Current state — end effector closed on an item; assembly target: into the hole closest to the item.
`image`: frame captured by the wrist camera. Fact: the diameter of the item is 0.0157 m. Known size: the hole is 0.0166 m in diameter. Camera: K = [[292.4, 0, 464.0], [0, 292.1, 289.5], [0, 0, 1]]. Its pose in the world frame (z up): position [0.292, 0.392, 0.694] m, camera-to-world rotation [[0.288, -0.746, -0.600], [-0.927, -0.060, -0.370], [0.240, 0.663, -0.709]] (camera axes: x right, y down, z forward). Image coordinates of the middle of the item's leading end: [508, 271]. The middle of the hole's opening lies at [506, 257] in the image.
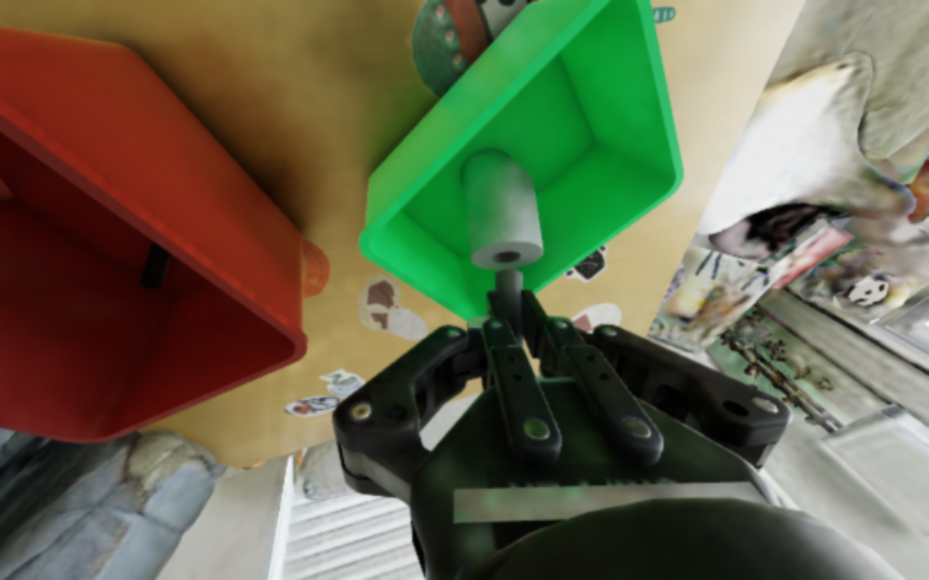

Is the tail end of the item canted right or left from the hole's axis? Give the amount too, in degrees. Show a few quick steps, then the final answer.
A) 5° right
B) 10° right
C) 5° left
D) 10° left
Leading end at [508, 271]
20 mm back along its center line: [508, 305]
If it were straight, that would be at [511, 304]
The difference has a component of 3.1 px left
At about 1.77 px/mm, that's 3.1 / 1.77 = 1.8 mm
Its tail end leans asin(1.8 / 20) = 5° that way, so its leading end points right
Answer: C

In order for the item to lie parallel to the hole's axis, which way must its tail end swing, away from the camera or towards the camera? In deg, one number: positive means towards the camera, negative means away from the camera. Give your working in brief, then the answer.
If it were straight, the item would be seen about 70° from end-on
It's seen about 76° from end-on
Its tail end leans 76 - 70 = 6° away from the camera, so its leading end points towards the camera
Answer: 6

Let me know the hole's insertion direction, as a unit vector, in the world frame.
[0.52, 0.00, -0.85]

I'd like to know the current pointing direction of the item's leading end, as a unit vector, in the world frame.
[0.63, -0.02, -0.78]

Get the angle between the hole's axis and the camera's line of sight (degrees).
68

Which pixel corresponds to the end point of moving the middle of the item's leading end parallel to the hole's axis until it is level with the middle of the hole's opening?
[506, 258]

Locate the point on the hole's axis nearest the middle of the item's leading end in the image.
[507, 270]
